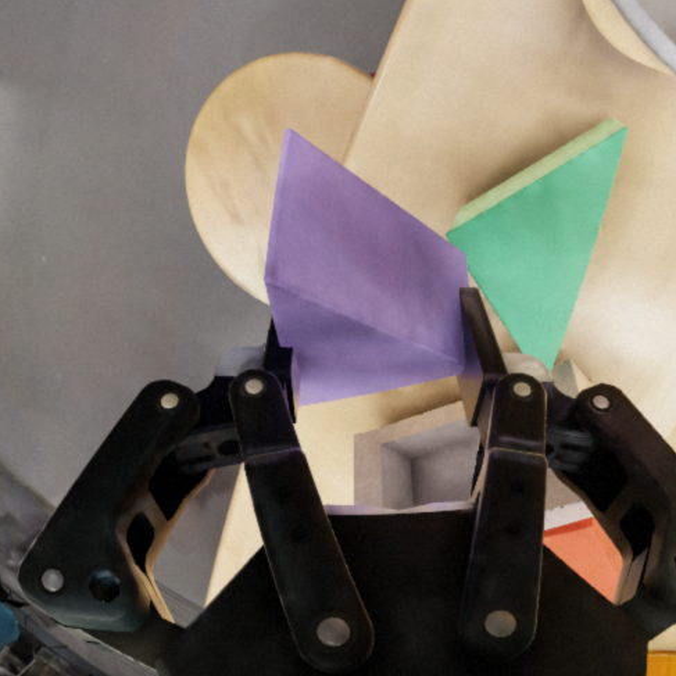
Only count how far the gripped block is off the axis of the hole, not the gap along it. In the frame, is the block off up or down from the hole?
up
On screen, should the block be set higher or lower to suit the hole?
lower
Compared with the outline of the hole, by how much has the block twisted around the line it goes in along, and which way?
Clockwise, 9°.
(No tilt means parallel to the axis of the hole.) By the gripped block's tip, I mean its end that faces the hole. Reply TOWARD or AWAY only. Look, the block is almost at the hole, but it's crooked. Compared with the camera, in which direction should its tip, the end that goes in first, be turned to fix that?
TOWARD
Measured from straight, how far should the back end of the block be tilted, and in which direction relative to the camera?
5°, away from the camera
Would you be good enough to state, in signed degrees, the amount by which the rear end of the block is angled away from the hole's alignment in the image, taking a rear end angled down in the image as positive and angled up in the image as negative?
+11°
